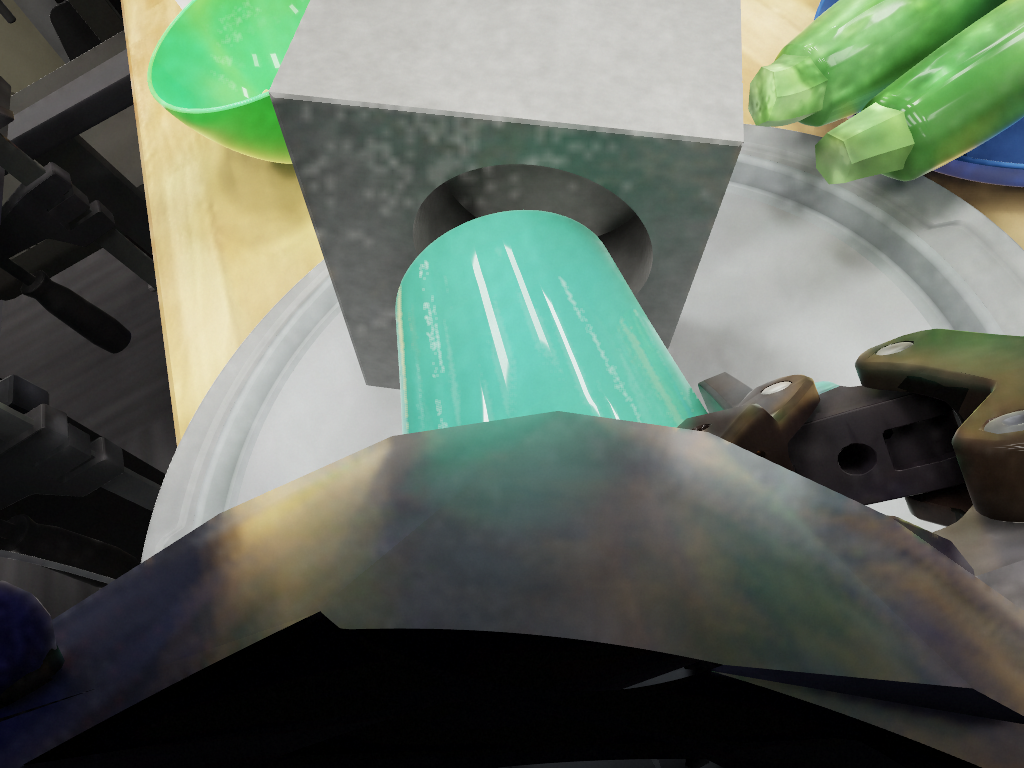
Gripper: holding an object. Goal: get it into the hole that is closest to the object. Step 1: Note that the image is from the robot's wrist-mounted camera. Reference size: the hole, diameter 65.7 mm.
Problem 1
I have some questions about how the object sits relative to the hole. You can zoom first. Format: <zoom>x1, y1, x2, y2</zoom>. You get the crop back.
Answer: <zoom>300, 20, 770, 490</zoom>
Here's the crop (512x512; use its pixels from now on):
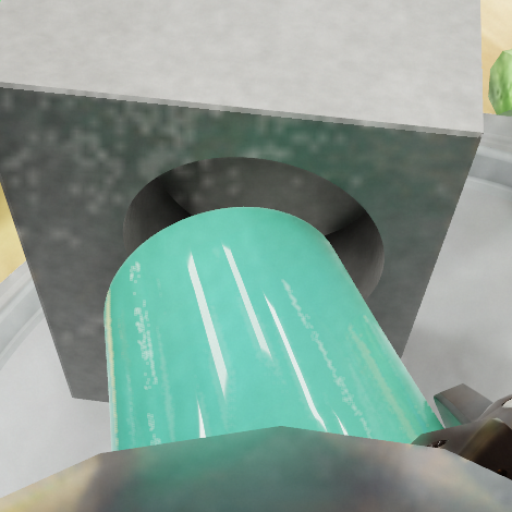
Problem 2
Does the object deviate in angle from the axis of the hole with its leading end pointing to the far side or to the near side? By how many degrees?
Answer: far side, 8 degrees
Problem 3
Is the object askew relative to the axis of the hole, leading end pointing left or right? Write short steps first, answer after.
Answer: Leading end at (221, 289)
30 mm back along its center line: (250, 386)
If it were straight, that would be at (202, 394)
The difference has a component of 45.6 px right
At about 4.41 px/mm, that's 45.6 / 4.41 = 10.3 mm
Its rear end leans asin(10.3 / 30) = 20° that way, so its leading end points left
So: left
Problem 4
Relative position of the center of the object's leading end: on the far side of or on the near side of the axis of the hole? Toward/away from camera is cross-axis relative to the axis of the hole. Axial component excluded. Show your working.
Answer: Leading end at (221, 289), hole at (251, 256)
Gap along the axis ≈ 10.7 mm
Pushed straight in, it lands at (227, 256)
Its miss has a component of 3.6 px to the far side
Scale that way ≈ 2.55 px/mm
Offset = 3.6 / 2.55 = 1.4 mm
So: far side
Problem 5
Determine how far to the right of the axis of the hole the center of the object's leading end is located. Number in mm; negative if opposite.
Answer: -6.0
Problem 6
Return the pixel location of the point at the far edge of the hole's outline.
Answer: (237, 329)
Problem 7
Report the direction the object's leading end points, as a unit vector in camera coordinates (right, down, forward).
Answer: [-0.22, -0.80, 0.56]
